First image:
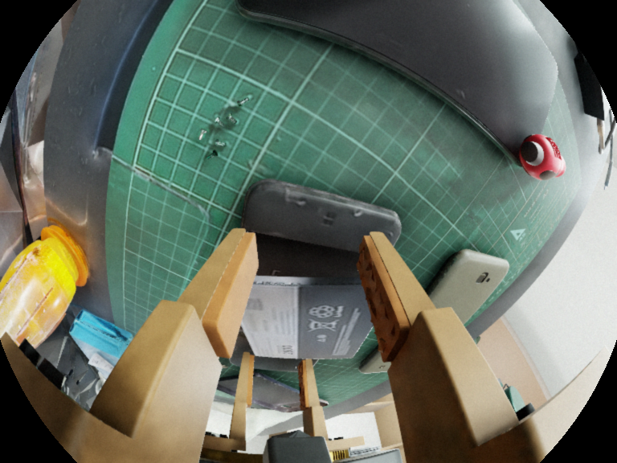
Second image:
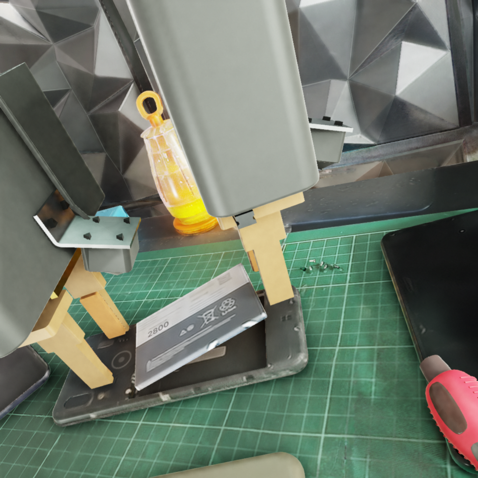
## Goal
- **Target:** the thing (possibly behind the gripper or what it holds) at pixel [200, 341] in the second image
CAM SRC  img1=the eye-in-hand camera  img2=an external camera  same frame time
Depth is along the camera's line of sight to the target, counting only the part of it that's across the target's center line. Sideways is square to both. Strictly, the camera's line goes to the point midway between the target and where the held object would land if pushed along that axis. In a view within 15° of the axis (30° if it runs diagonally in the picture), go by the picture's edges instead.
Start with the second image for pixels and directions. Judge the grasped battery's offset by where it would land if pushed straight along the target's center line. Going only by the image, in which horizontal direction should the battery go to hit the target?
Leftward
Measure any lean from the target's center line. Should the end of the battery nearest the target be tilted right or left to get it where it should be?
left
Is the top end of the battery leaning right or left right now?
Left
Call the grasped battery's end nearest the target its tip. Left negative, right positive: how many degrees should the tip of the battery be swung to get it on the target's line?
-6°
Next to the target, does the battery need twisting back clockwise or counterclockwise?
clockwise
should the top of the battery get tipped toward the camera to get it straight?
yes
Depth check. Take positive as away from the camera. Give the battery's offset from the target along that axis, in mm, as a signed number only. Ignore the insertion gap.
-4.2
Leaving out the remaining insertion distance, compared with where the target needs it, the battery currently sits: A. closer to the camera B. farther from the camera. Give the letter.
A
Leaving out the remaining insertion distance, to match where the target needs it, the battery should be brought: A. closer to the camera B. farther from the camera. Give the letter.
B
